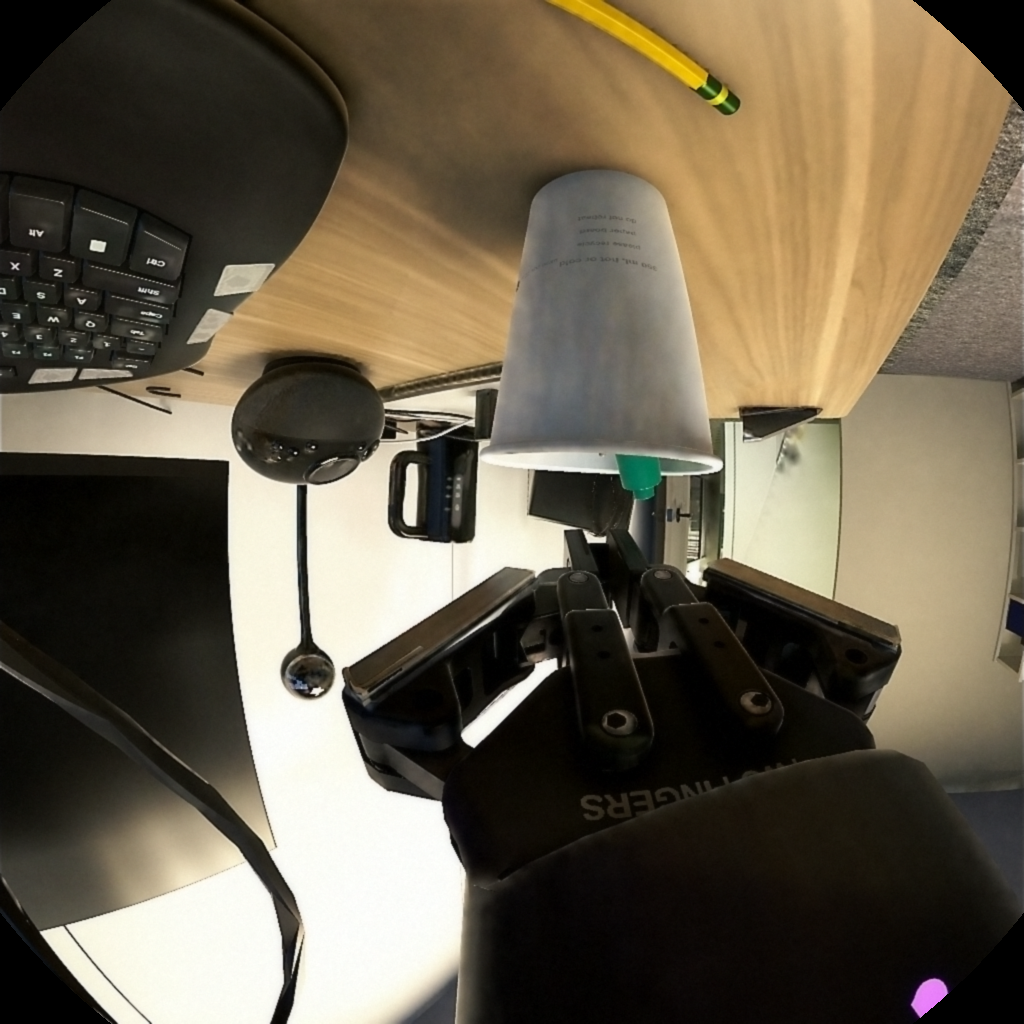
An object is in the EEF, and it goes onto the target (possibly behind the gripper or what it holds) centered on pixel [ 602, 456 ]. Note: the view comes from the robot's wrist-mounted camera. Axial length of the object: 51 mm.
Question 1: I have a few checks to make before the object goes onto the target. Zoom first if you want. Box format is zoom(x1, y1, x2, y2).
zoom(510, 440, 670, 600)
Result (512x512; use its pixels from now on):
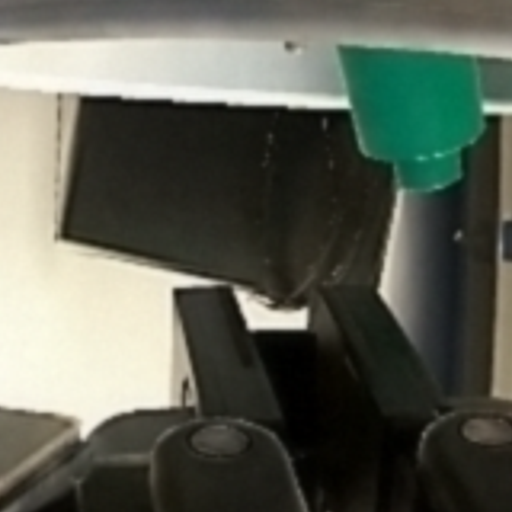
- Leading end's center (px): (269, 331)
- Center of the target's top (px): (295, 53)
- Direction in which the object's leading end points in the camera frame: [-0.02, -1.00, 0.04]
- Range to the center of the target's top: 16.9 cm
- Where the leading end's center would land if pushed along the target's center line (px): (277, 52)

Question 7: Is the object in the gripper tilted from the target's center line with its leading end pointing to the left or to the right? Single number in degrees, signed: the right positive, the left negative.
-3

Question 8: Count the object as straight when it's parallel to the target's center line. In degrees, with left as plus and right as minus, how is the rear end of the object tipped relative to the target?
-3°

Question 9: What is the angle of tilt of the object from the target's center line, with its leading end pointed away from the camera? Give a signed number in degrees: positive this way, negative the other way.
4

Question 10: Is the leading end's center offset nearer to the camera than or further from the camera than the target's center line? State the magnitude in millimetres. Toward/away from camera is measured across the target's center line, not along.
Can't tell exactly from this view: somewhere between 16.0 mm nearer and 1.0 mm further. I'd look again from closer, or from another side.
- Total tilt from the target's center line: 5°
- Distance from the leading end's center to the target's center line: 2.6 mm
